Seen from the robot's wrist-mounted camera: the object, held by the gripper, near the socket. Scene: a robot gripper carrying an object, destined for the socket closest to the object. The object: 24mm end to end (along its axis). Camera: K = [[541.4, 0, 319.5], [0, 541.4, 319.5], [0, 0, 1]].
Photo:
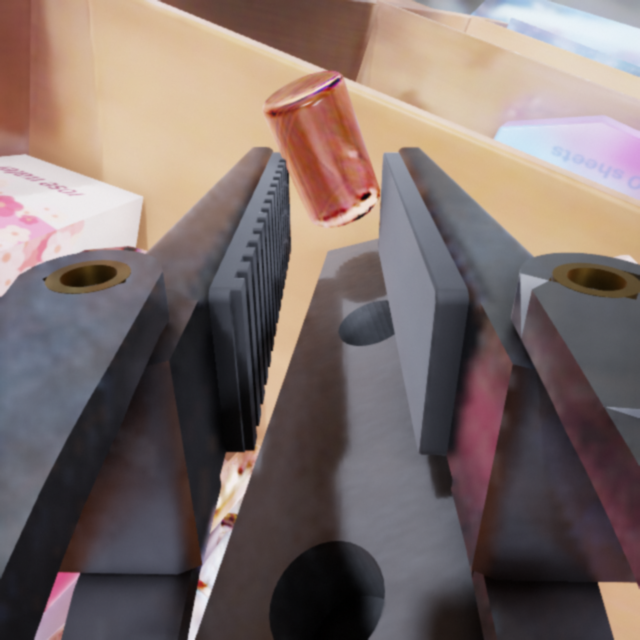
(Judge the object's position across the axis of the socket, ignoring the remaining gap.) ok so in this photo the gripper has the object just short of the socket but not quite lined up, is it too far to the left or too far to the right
too far to the right

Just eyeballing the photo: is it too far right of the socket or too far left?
It's too far right.

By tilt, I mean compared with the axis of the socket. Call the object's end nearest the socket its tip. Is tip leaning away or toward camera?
away

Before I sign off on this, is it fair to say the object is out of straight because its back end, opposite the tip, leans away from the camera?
No

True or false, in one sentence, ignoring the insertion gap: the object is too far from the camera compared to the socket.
True, it is too far from the camera.
